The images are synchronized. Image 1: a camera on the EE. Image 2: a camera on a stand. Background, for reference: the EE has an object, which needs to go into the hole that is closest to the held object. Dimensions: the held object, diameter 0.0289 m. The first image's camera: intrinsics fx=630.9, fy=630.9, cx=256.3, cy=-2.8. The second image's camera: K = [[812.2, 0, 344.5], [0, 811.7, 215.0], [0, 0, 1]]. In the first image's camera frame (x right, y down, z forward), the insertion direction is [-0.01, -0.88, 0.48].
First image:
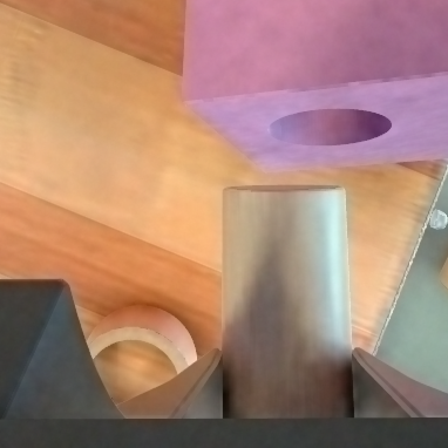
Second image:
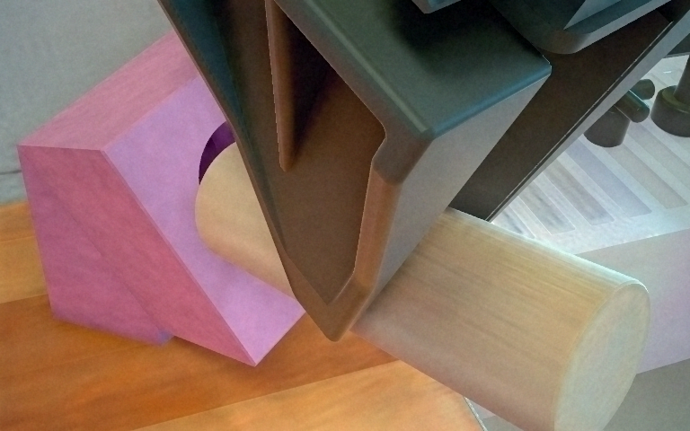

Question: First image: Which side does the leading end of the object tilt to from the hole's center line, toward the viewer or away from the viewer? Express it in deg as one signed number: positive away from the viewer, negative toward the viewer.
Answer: -14
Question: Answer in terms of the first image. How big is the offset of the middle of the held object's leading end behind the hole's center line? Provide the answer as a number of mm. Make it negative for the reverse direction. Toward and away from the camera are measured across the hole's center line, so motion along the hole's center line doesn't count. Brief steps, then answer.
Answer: The first image: leading end at [283, 186], hole at [329, 128]
The second image: leading end at [247, 197], hole at [252, 175]
Let g be the gap along the axis, d the offset away from the first image's camera, and s the offset to the right in the first image
s ≈ -11.8 mm
In the first image it looks 12.9 mm out along the axis: 0.96 g + 0.29 d + 0.01 s = 12.9
In the second image it looks 5.1 mm across the axis (down is positive): 0.86 d - 0.51 s = 5.1
Solving: g = 13.9 mm, d = -1.1 mm
Final answer: -1.1
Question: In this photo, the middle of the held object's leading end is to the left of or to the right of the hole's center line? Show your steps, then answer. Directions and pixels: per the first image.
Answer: Leading end at [283, 186], hole at [329, 128]
Gap along the axis ≈ 13.9 mm
Pushed straight in, it lands at [281, 129]
Its miss has a component of 47.8 px to the left
Scale that way ≈ 4.06 px/mm
Offset = 47.8 / 4.06 = 11.8 mm
Final answer: left
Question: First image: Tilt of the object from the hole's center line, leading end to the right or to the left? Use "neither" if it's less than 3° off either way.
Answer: neither
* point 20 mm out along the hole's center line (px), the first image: [335, 213]
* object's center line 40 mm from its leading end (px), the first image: [287, 376]
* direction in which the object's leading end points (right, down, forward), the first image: [-0.01, -0.97, 0.25]
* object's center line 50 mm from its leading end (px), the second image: [415, 277]
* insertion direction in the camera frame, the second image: [-0.66, -0.09, 0.75]
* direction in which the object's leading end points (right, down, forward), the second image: [-0.70, -0.31, 0.65]
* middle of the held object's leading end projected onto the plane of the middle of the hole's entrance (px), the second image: [213, 193]
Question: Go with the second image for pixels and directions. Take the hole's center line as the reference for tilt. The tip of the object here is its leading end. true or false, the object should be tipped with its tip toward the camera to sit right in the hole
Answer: false
